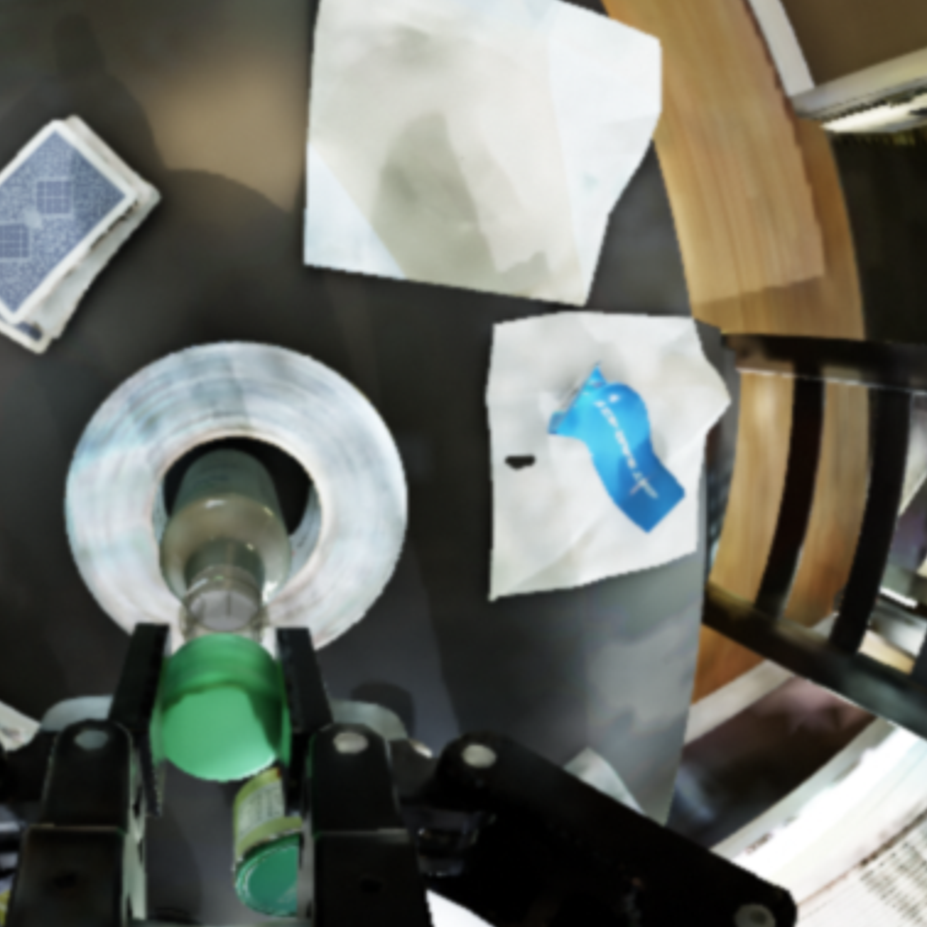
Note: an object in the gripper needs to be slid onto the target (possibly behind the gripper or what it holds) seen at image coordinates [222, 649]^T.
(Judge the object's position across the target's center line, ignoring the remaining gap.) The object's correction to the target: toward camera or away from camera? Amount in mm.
Away from camera, 5.8 mm.
